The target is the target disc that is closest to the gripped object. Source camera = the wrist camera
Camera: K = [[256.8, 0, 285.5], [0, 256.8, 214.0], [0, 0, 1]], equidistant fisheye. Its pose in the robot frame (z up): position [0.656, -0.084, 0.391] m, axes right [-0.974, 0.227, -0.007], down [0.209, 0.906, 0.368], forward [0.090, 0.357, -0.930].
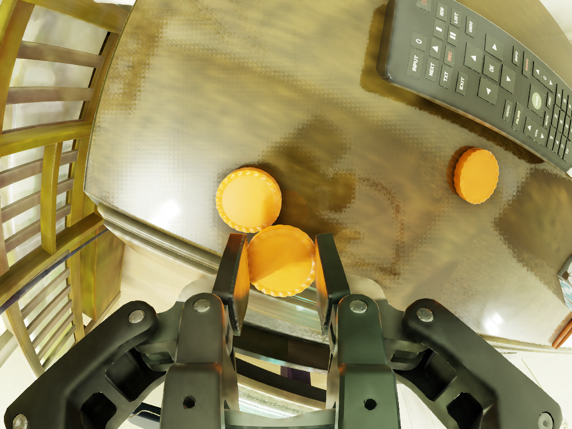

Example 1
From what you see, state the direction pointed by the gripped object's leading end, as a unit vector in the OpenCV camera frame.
[0.00, -0.24, 0.97]
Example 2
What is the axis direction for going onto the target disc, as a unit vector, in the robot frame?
[0.00, 0.00, -1.00]
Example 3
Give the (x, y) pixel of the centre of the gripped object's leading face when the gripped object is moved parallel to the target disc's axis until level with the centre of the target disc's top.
(282, 241)
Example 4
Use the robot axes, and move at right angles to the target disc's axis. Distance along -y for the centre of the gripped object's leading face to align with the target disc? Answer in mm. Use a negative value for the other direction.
23
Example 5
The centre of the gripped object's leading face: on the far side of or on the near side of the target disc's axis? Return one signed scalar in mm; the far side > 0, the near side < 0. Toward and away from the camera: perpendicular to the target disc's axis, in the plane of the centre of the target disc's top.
16
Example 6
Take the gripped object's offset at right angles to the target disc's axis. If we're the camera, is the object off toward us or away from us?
away from us
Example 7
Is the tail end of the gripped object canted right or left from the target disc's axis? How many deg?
1° left
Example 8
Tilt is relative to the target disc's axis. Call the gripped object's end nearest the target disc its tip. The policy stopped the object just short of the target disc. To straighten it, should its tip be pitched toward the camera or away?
Its tip should be pitched toward the camera.
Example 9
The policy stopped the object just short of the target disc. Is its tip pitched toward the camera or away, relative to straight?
Its tip is pitched away from the camera.
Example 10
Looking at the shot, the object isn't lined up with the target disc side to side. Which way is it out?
Right
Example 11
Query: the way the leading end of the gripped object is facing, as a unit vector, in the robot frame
[0.04, 0.13, -0.99]
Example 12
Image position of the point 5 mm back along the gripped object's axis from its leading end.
(281, 263)
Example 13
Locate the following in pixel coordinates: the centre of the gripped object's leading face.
(281, 258)
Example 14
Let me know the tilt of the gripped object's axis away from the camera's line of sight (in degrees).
24
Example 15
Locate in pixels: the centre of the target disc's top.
(247, 202)
